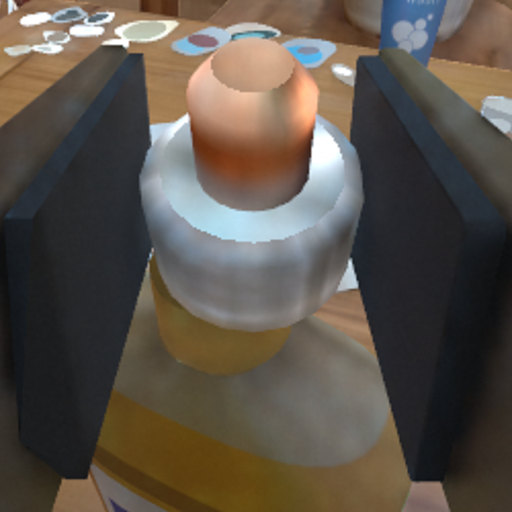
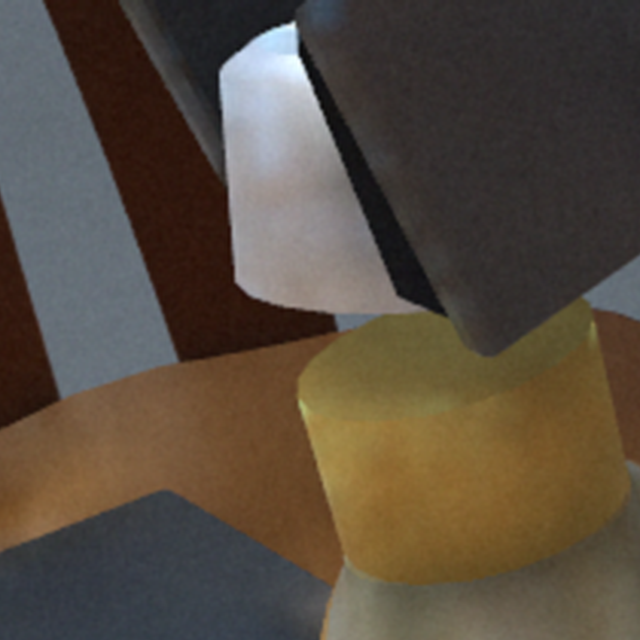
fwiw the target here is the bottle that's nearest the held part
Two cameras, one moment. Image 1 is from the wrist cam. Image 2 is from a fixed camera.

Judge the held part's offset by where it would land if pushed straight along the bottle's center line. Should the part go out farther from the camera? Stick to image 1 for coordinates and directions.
Yes

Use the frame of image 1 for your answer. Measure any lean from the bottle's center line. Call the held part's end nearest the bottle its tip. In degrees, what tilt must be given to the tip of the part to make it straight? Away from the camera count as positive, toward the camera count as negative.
-13°

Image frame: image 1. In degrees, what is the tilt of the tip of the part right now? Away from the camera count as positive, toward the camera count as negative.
+13°
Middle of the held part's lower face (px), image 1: (252, 244)
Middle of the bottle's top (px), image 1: (222, 261)
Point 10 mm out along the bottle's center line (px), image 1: (220, 216)
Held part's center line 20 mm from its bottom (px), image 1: (252, 161)
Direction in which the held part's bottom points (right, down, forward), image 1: [-0.02, 0.56, 0.83]
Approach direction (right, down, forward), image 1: [-0.01, 0.73, 0.69]
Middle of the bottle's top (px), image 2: (442, 349)
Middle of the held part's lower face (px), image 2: (420, 261)
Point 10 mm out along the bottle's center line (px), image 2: (413, 238)
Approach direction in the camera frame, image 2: [0.31, 0.82, 0.48]
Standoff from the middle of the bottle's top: 5.9 mm
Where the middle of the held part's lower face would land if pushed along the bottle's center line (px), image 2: (436, 325)
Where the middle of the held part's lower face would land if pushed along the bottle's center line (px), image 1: (252, 270)

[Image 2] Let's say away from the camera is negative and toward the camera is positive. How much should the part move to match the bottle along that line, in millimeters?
+5.6 mm

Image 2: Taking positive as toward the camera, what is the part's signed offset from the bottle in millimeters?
-5.6 mm
